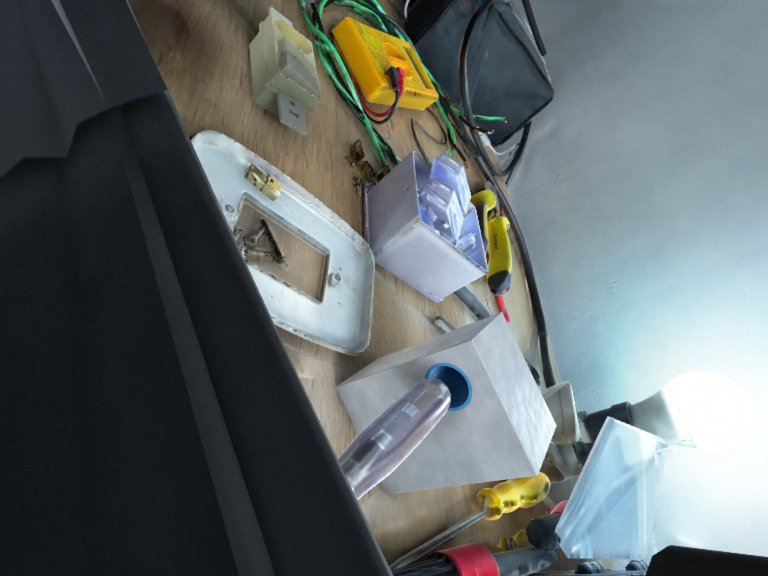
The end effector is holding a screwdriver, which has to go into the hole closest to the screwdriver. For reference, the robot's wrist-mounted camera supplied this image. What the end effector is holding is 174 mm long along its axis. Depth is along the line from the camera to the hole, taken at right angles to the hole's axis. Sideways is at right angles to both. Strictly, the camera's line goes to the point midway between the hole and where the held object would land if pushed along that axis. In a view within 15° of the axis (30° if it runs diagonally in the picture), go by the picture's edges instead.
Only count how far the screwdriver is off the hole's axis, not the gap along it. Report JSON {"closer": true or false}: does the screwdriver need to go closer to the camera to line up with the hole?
{"closer": true}
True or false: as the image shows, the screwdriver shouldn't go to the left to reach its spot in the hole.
True
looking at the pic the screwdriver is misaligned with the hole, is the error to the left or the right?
to the left
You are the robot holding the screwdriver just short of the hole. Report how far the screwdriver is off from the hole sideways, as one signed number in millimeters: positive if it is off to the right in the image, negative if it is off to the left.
-2 mm
